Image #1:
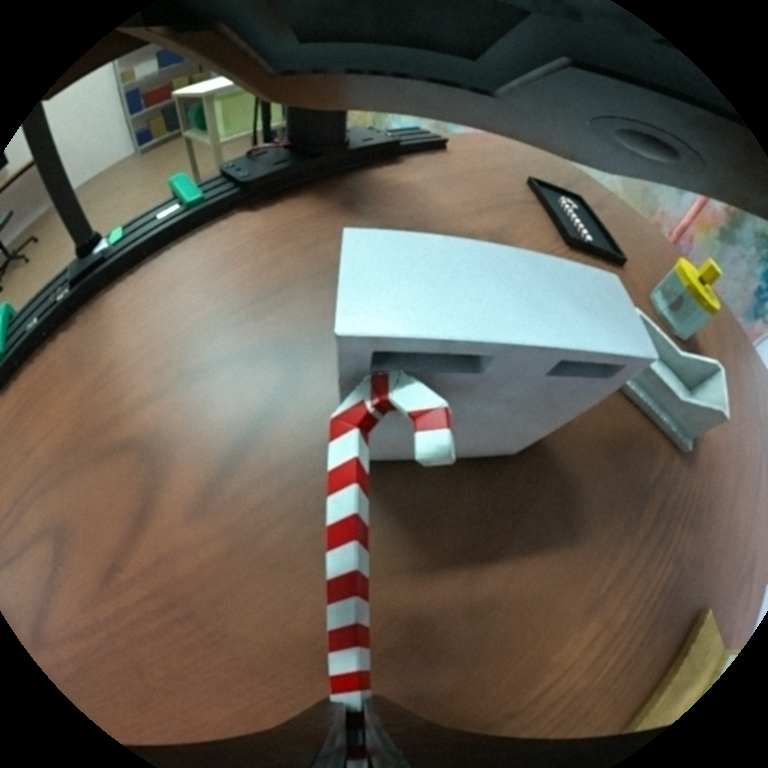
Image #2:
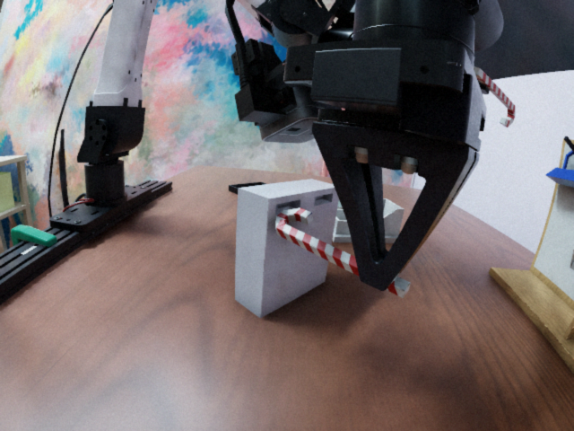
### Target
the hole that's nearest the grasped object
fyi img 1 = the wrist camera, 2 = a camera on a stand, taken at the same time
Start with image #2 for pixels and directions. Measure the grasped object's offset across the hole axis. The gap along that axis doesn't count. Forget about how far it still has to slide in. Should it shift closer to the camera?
No

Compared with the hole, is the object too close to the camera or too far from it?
Too close

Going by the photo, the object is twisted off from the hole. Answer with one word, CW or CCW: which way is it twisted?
CCW

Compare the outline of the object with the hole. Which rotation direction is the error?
Counterclockwise

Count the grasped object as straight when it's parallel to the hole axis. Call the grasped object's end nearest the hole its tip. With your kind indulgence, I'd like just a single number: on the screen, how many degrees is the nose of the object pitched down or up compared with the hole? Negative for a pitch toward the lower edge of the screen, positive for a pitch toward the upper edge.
+3°

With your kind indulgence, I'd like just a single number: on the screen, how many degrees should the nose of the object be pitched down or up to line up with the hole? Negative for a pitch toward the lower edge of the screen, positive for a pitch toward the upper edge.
-3°

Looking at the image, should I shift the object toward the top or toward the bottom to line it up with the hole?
Shift it toward the top of the image.

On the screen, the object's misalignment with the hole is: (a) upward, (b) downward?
(b) downward

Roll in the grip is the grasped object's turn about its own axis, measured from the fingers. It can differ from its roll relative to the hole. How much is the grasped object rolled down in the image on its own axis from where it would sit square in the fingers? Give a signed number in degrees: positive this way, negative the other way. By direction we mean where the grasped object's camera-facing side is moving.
25

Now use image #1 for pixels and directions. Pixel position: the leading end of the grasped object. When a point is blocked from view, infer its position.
(389, 377)

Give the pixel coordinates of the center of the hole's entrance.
(433, 363)

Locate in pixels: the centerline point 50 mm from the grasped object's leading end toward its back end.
(392, 620)

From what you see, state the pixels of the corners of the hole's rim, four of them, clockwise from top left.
(372, 350), (496, 355), (482, 373), (369, 370)

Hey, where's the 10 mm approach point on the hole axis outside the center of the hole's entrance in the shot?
(438, 407)

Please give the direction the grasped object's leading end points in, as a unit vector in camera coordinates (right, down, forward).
[-0.01, -0.91, 0.42]

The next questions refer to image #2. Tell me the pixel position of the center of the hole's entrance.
(288, 207)

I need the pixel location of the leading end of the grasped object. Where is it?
(280, 216)

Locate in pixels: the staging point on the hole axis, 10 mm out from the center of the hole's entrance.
(299, 211)

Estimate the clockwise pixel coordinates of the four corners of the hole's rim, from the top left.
(276, 204), (300, 199), (299, 209), (275, 215)

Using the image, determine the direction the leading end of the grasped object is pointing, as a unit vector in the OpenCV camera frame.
[-0.71, -0.32, 0.62]

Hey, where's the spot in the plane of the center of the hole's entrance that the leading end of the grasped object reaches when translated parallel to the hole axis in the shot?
(279, 216)

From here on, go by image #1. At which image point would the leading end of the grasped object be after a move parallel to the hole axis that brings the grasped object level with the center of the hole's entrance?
(388, 374)

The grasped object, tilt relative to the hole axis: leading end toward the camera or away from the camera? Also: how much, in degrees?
Toward, 2°

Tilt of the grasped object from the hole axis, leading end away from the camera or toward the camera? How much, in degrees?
Toward, 2°
